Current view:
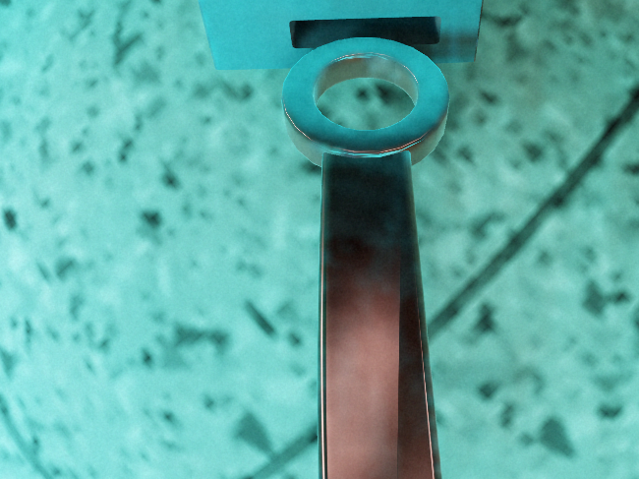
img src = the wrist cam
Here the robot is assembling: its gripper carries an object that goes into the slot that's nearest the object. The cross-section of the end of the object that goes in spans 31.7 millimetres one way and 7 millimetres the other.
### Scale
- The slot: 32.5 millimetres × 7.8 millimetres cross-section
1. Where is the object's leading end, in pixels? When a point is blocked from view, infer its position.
(364, 48)
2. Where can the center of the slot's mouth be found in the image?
(365, 32)
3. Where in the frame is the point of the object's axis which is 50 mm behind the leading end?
(369, 260)
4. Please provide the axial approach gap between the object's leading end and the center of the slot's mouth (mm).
2.9 mm
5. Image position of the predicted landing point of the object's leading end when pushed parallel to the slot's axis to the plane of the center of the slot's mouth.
(364, 39)
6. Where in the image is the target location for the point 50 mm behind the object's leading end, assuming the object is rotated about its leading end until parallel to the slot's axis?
(374, 261)
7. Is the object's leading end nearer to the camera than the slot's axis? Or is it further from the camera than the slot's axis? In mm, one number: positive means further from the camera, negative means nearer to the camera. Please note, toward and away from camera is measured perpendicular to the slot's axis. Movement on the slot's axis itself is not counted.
2.0
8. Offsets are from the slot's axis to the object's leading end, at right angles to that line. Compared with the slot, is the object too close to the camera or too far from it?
Too far
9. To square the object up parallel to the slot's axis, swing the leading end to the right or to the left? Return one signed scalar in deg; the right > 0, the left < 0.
-0.8
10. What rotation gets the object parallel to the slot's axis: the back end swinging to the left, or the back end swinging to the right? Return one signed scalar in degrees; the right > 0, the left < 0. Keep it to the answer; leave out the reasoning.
0.8
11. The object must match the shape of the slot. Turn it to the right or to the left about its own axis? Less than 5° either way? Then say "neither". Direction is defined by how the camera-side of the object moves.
neither
